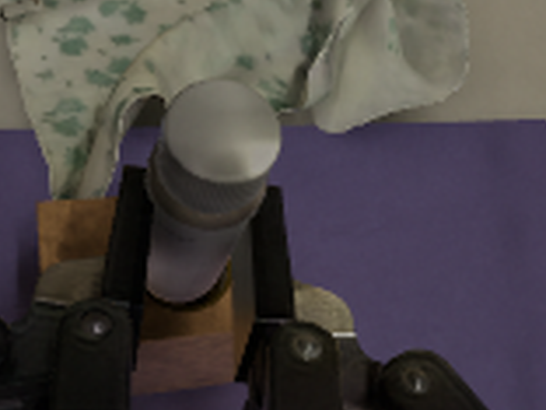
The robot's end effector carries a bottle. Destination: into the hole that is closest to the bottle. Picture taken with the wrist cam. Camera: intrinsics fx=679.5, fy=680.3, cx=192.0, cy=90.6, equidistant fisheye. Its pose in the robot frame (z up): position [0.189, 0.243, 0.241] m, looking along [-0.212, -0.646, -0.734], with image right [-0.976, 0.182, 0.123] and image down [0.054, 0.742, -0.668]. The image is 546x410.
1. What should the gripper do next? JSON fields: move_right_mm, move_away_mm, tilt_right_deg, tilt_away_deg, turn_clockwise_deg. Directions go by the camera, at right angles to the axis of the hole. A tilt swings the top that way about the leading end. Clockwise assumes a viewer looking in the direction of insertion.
{"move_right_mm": 2.3, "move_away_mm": 8.8, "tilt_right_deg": -2, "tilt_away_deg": 10, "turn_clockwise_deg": 0}
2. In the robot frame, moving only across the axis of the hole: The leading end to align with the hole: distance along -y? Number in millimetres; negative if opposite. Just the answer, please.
7
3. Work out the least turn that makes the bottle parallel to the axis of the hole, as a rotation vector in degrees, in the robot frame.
[10, -2, 0]
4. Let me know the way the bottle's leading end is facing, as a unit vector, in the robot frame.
[-0.03, -0.18, -0.98]
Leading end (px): (176, 262)
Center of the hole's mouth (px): (183, 267)
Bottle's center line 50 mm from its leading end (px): (201, 191)
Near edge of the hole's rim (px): (174, 306)
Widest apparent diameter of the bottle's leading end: 85 px
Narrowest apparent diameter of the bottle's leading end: 79 px
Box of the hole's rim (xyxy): [139, 230, 227, 307]
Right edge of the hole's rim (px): (226, 277)
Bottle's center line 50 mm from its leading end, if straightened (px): (201, 154)
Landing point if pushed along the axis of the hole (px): (170, 291)
